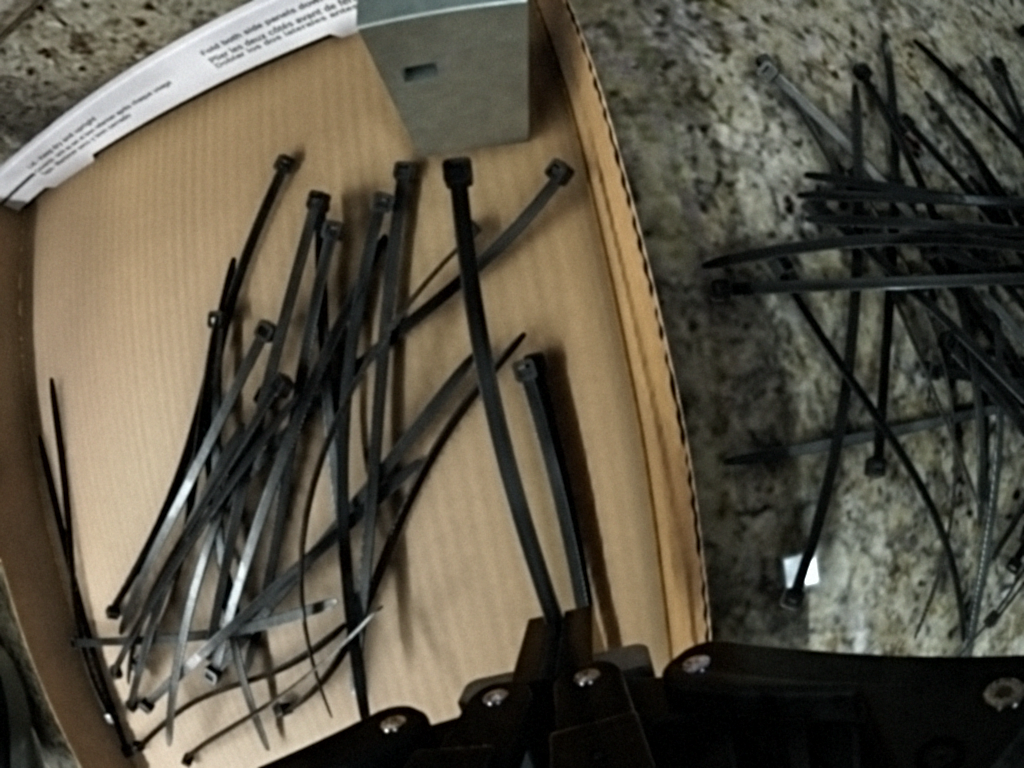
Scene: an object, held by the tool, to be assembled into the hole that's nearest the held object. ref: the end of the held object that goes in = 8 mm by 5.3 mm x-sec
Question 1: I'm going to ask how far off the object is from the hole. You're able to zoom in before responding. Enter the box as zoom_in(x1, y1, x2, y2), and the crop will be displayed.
zoom_in(260, 20, 580, 340)
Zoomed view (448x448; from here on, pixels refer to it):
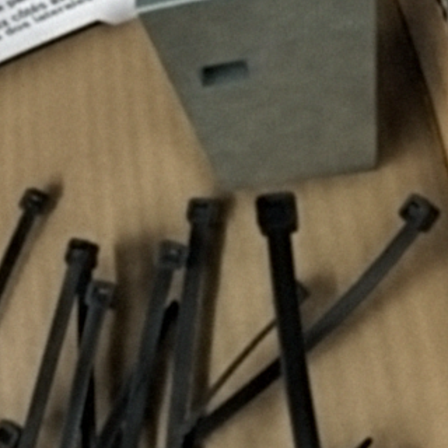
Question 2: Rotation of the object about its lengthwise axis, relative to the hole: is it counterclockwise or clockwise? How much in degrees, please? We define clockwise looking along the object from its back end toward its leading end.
2° clockwise
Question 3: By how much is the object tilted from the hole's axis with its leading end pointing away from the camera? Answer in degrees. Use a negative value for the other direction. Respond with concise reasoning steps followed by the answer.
Leading end at (273, 195)
30 mm back along its center line: (314, 345)
If it were straight, that would be at (290, 350)
The difference has a component of 1.2 px closer to the camera
At about 1.41 px/mm, that's 1.2 / 1.41 = 0.9 mm
Its back end leans asin(0.9 / 30) = 2° that way, so its leading end points farther from the camera
=> 2
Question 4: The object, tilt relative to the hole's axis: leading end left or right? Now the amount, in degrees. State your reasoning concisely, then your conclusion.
Leading end at (273, 195)
30 mm back along its center line: (314, 345)
If it were straight, that would be at (290, 350)
The difference has a component of 24.5 px right
At about 5.81 px/mm, that's 24.5 / 5.81 = 4.2 mm
Its back end leans asin(4.2 / 30) = 8° that way, so its leading end points left
=> 8° left
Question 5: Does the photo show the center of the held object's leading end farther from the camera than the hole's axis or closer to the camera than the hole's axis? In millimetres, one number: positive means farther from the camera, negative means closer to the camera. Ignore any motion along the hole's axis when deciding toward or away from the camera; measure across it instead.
-1.0
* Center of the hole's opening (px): (223, 73)
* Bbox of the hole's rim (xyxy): [194, 59, 251, 87]
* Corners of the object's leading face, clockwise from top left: (252, 194), (291, 184), (293, 196), (256, 206)
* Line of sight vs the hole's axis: 54°
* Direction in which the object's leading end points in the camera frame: [-0.26, -0.96, 0.03]
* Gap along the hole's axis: 29.6 mm
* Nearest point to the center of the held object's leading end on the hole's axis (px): (233, 201)
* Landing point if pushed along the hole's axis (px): (260, 67)
